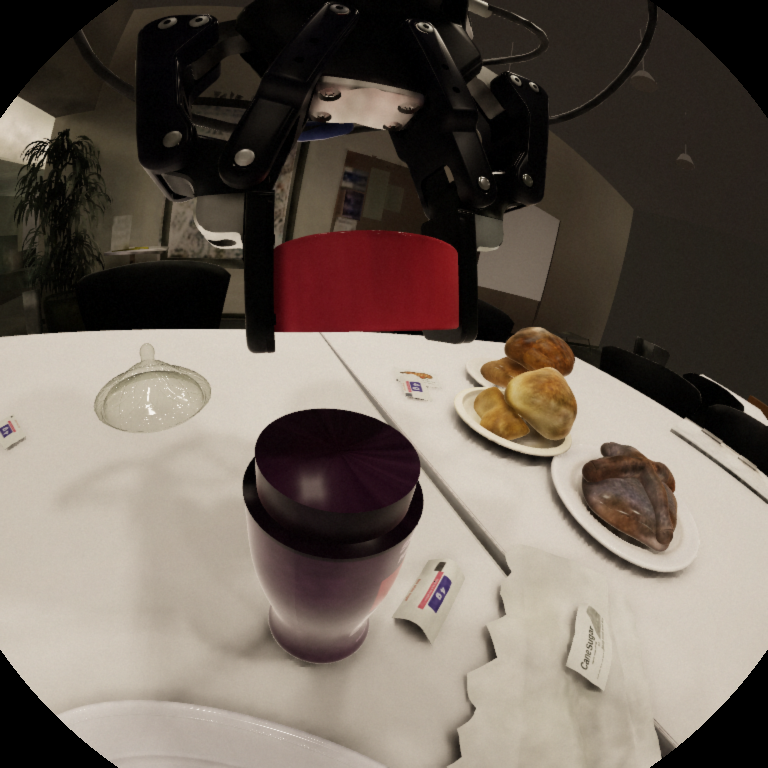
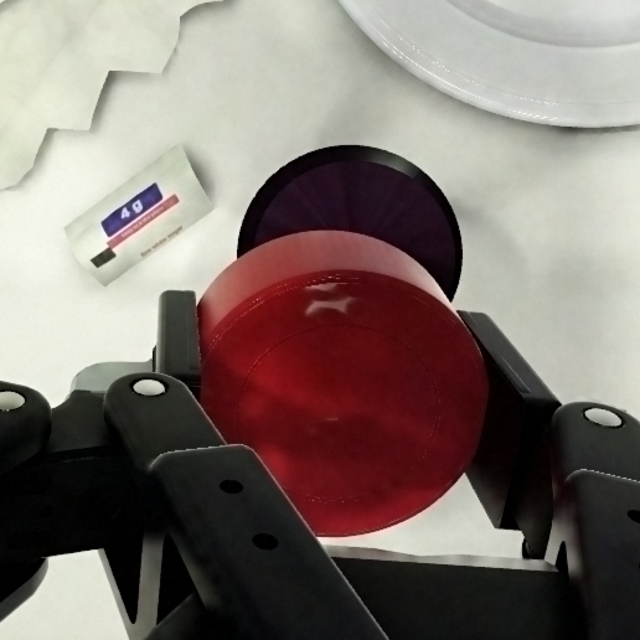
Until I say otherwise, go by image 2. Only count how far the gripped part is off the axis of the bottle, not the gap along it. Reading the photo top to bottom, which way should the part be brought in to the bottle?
Toward the top

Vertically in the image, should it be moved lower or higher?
Higher

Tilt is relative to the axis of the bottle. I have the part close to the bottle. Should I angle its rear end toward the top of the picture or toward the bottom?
Top

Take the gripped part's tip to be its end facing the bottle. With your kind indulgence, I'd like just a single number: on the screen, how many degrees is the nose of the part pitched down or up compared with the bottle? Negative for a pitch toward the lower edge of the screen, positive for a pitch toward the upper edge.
+15°

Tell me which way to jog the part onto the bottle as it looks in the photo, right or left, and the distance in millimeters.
Right, 8.1 millimeters

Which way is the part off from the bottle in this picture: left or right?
left

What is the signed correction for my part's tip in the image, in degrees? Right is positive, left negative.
5°
